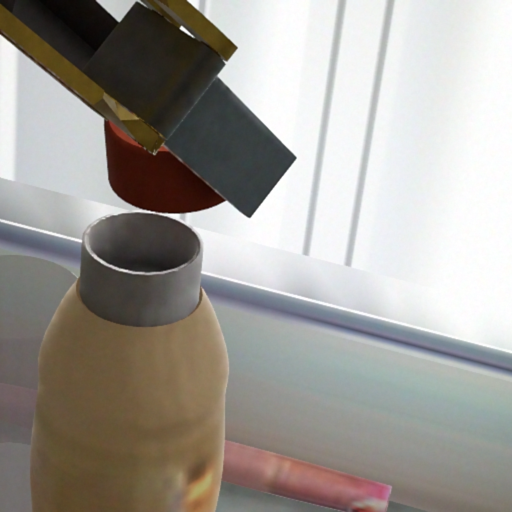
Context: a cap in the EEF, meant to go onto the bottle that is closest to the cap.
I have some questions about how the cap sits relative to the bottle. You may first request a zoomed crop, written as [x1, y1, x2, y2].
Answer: [0, 70, 290, 360]
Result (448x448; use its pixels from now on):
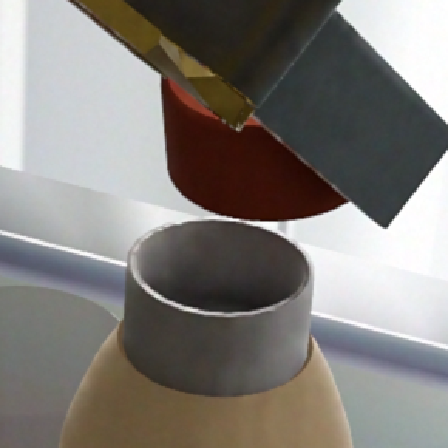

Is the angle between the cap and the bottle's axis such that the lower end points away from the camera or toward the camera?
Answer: away

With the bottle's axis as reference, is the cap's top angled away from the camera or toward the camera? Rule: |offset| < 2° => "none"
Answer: toward

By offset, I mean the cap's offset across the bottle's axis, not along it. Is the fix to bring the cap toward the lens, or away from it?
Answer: Toward the lens, 1.8 mm.

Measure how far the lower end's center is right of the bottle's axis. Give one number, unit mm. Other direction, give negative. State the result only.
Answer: 8.3

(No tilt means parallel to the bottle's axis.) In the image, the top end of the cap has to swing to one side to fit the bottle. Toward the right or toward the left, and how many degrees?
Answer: Toward the right, 6.5°

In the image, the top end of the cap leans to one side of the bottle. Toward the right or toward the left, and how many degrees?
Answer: Toward the left, 6.5°

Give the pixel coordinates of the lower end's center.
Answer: (274, 158)

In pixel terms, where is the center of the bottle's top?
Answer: (221, 265)

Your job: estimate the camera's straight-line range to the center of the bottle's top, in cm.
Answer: 46.9 cm

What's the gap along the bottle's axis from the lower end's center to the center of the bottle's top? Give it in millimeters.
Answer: 23.4 mm

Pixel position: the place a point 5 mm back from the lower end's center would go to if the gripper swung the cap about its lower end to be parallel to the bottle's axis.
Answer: (276, 135)

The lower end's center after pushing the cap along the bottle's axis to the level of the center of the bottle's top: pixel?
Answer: (265, 264)
